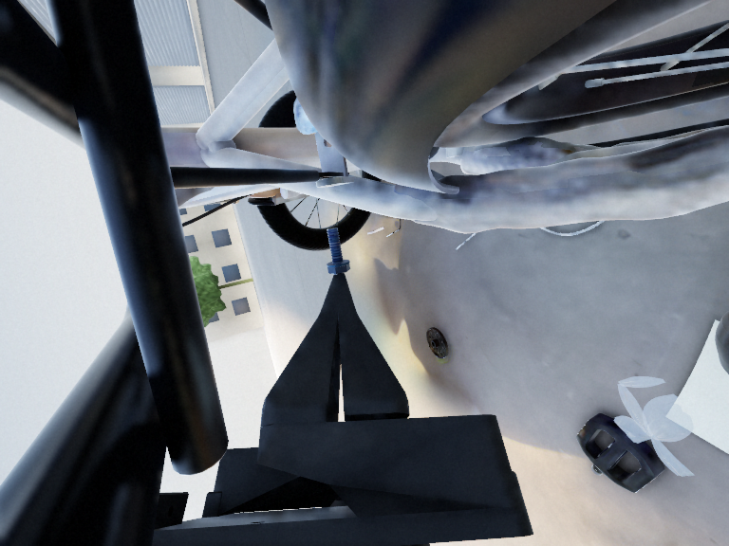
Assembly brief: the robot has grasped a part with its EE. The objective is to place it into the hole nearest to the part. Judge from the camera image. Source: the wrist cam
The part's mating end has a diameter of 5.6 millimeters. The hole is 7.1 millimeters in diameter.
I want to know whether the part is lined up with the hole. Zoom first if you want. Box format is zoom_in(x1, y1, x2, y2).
zoom_in(240, 160, 380, 300)
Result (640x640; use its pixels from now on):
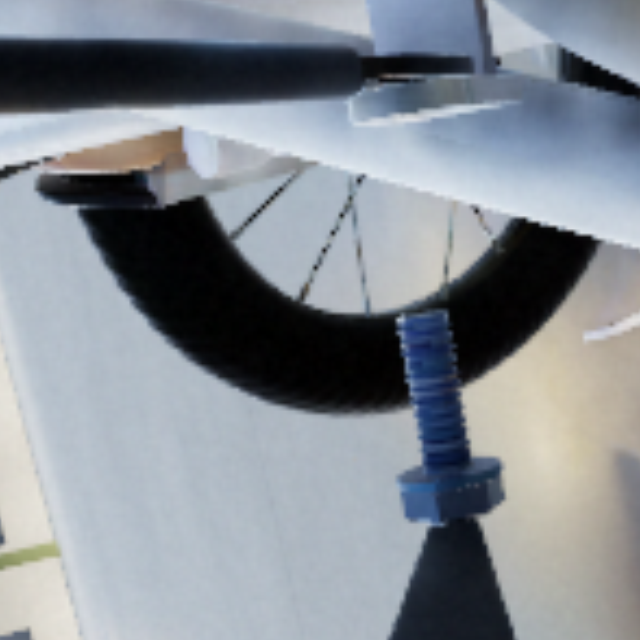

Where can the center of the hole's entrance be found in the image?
[411, 115]

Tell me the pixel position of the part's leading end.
[422, 315]

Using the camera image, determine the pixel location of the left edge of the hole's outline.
[375, 120]

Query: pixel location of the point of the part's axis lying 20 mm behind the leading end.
[453, 494]

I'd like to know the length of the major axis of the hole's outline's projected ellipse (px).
70 px

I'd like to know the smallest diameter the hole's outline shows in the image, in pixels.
4 px

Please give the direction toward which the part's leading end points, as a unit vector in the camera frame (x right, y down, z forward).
[-0.15, -0.96, -0.24]

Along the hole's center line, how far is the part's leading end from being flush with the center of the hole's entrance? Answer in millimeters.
20.3 mm

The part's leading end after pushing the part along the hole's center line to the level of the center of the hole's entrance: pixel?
[388, 119]
